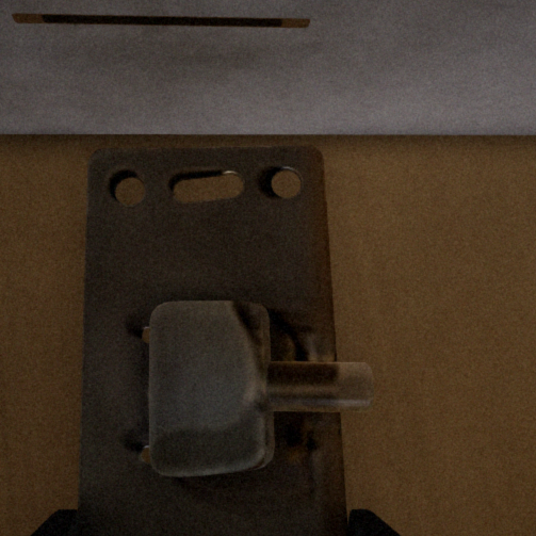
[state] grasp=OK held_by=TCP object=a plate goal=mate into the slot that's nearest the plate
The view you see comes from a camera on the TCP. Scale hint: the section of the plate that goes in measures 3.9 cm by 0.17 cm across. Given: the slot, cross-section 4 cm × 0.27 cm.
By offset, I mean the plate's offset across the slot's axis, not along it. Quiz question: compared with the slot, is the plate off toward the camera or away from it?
Away from it

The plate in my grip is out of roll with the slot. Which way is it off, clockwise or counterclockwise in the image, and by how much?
Counterclockwise, by 6°.

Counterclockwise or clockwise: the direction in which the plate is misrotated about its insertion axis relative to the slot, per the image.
counterclockwise

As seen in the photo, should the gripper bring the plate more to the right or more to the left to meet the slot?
It should bring it more to the left.

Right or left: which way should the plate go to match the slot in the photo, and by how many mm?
Left, 6.4 mm

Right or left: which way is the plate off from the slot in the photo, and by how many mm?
Right, 6.4 mm
